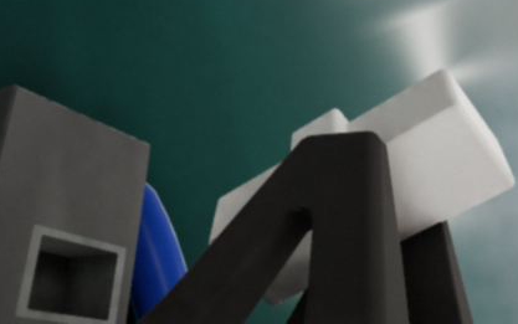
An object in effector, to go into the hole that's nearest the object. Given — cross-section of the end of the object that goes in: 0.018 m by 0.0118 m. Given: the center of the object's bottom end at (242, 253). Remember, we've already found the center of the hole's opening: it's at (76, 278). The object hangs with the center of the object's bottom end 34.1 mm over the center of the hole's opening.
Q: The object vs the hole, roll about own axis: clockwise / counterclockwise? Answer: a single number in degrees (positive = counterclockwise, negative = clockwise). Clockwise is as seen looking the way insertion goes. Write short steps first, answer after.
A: Across its leading end, its midline runs from (210, 220) to (272, 284)
Matched to the hole, that would run from (211, 243) to (269, 262)
So it's rolled about 31° clockwise
Answer: -31
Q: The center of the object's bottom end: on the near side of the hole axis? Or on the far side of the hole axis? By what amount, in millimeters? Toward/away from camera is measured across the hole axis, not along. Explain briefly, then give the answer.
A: Leading end at (242, 253), hole at (76, 278)
Gap along the axis ≈ 34.1 mm
Pushed straight in, it lands at (110, 264)
Its miss has a component of 34.2 px to the far side
Scale that way ≈ 3.87 px/mm
Offset = 34.2 / 3.87 = 8.8 mm
Answer: 8.8 mm to the far side
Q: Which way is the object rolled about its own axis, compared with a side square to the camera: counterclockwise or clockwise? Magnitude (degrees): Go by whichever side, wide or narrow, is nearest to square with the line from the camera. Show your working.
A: Across its leading end, its midline runs from (210, 220) to (272, 284)
Square to the camera, that would run from (219, 208) to (265, 299)
So it's rolled about 33° counterclockwise
Answer: 33° counterclockwise
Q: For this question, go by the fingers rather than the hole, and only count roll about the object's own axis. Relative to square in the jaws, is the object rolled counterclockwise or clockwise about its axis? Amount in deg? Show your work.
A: Across its leading end, its midline runs from (210, 220) to (272, 284)
Square in the fingers, that would run from (209, 231) to (271, 273)
So it's rolled about 16° clockwise
Answer: 16° clockwise
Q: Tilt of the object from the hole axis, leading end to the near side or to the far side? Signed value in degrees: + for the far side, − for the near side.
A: -5
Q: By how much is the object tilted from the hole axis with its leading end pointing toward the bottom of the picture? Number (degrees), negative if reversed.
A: 20
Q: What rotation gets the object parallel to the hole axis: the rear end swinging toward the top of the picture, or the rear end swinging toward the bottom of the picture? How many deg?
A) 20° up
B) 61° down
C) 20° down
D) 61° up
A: C
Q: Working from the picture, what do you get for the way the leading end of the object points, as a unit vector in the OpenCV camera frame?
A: [-0.80, 0.51, 0.32]
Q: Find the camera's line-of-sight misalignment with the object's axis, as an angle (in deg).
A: 61
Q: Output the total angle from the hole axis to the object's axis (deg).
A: 21
